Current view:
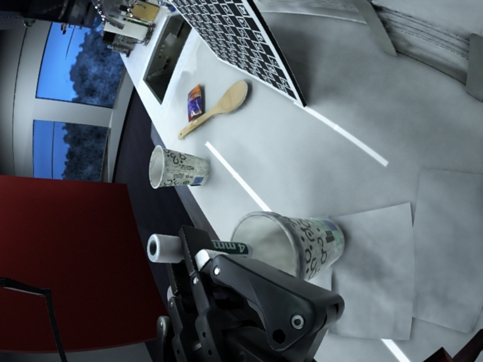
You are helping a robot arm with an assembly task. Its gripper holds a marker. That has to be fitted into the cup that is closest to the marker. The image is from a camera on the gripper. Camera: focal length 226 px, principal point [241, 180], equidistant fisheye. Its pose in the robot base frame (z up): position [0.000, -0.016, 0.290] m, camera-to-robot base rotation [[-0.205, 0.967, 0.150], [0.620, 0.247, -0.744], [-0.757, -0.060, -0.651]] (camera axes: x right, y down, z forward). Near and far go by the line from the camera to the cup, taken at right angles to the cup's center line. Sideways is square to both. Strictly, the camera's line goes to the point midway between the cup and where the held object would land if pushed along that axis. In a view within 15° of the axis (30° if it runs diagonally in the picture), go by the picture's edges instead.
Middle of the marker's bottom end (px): [247, 252]
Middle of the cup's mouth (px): [257, 260]
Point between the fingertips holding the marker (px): [185, 241]
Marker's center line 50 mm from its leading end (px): [204, 251]
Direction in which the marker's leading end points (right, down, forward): [0.65, 0.24, 0.72]
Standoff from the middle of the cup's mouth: 8 mm
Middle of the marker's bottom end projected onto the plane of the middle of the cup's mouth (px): [254, 251]

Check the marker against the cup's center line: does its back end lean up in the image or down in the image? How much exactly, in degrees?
Up, 7 degrees

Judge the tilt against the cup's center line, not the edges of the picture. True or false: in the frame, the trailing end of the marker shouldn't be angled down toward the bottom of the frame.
False

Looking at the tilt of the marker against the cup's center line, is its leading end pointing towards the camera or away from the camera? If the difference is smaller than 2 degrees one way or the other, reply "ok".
Away

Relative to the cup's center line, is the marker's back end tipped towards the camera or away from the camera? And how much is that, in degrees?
Towards, 11 degrees

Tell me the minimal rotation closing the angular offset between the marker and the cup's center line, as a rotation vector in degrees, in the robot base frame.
[4, 12, 0]

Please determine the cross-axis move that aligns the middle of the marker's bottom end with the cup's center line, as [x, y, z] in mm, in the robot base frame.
[5.8, 6.9, 0.0]

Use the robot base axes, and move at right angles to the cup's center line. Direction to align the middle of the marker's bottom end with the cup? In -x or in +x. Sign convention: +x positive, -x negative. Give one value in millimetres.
6
